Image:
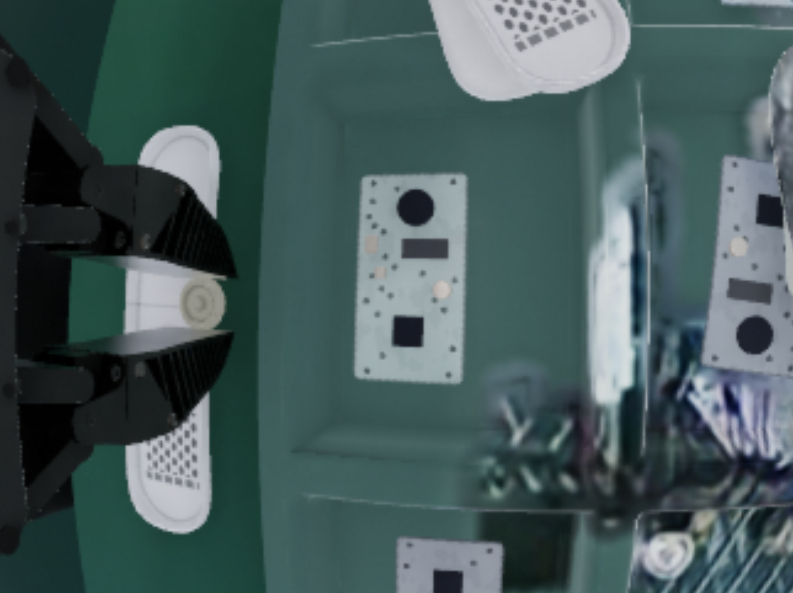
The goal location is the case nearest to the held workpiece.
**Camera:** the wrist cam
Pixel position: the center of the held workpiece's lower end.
(202, 303)
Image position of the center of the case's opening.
(161, 330)
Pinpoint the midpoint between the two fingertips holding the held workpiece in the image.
(200, 303)
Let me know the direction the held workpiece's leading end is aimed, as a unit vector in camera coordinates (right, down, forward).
[0.18, 0.07, 0.98]
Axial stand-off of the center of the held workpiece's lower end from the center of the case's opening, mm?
2.5 mm
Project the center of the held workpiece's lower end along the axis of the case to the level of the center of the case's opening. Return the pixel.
(206, 303)
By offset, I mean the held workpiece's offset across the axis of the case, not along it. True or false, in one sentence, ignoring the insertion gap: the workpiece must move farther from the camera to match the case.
True, it must move farther from the camera.
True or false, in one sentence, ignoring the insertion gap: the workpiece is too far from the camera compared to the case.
False, it is not too far from the camera.
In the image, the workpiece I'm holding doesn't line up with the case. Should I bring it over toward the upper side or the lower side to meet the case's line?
lower
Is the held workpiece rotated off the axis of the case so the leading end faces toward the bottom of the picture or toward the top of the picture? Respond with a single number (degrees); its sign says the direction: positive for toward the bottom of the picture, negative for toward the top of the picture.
-2
